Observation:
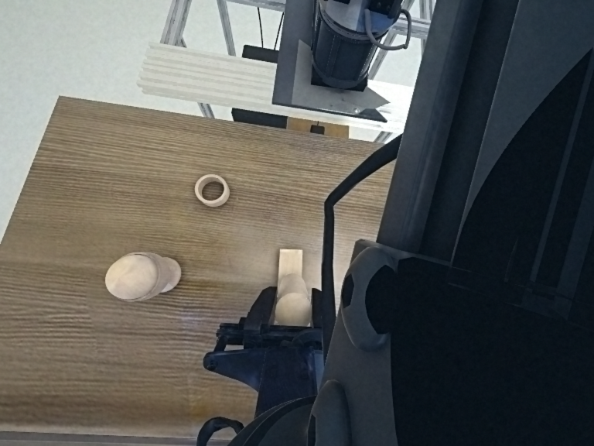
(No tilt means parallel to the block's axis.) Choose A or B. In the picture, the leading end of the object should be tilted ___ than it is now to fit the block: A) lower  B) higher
A
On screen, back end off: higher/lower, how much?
Lower, 8°
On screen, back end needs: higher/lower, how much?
Higher, 8°
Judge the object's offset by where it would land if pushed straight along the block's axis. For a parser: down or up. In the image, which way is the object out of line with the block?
down
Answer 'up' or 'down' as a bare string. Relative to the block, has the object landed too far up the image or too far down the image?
down
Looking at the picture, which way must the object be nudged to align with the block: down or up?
Up
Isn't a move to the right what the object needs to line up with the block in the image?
No
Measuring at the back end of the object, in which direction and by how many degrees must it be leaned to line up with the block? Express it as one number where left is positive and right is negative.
-4°
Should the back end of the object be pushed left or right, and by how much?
Right, 4°
